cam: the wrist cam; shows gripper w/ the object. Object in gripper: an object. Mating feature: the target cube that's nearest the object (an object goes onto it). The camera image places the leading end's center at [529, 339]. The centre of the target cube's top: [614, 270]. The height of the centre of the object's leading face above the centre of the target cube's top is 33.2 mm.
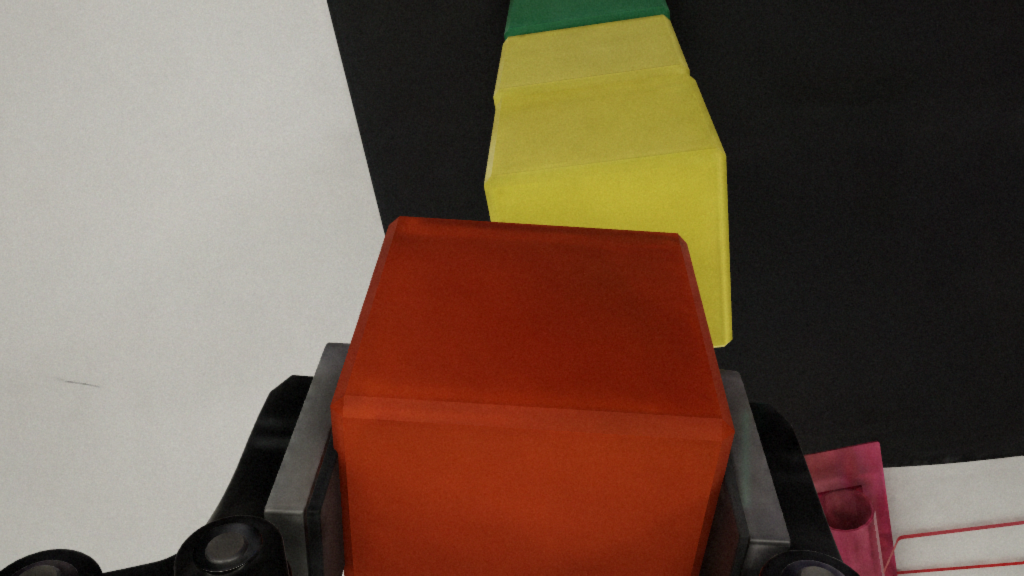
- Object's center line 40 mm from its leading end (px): [523, 502]
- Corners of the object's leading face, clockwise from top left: [392, 212], [685, 230], [646, 447], [398, 432]
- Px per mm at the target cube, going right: 4.6
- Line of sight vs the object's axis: 36°
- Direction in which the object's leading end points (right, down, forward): [0.04, -0.54, 0.84]
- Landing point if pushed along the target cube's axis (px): [533, 249]
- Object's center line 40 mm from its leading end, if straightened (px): [523, 501]

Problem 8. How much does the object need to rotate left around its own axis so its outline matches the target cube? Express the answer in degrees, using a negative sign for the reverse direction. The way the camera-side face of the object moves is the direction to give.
12

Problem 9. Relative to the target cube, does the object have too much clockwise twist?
Yes.

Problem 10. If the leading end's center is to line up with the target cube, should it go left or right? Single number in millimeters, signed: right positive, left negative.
17.3

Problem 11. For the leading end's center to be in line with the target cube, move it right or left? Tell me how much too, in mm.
Right, 17.3 mm

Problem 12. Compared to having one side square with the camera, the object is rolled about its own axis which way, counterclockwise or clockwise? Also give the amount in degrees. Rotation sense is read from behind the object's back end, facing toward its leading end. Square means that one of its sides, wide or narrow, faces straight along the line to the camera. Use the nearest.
Clockwise, 2°

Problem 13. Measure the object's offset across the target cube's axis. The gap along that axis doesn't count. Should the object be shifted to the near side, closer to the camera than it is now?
No

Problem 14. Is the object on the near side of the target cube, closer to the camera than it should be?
Yes
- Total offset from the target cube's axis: 18.4 mm
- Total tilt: 0°
